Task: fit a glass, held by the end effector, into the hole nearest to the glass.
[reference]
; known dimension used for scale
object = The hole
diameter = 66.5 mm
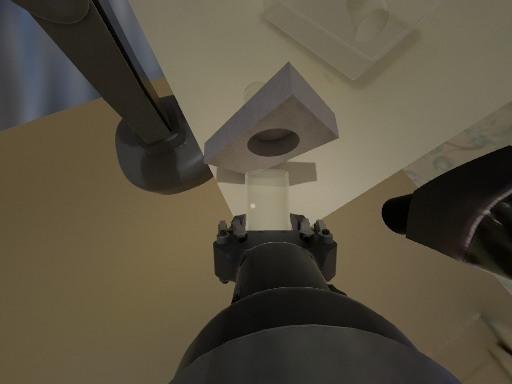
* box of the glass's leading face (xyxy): [245, 168, 288, 178]
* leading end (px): (266, 174)
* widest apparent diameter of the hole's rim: 53 px
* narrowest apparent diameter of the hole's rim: 28 px
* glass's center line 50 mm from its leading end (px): (267, 208)
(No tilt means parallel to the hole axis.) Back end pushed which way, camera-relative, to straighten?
Toward the camera.
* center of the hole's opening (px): (273, 144)
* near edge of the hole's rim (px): (272, 128)
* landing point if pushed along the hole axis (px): (265, 157)
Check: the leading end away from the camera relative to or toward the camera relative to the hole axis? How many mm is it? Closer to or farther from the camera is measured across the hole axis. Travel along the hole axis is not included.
Unclear from this view: somewhere between 31.0 mm away and 42.0 mm away. A closer look or another angle would help.
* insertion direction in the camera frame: [-0.04, -0.97, 0.24]
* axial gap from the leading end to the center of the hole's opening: 26.5 mm
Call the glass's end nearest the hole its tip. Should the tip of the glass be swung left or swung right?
It should be swung left.
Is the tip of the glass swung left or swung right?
It's swung right.
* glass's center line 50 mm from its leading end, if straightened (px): (268, 207)
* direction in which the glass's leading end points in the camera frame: [-0.02, -0.99, 0.11]
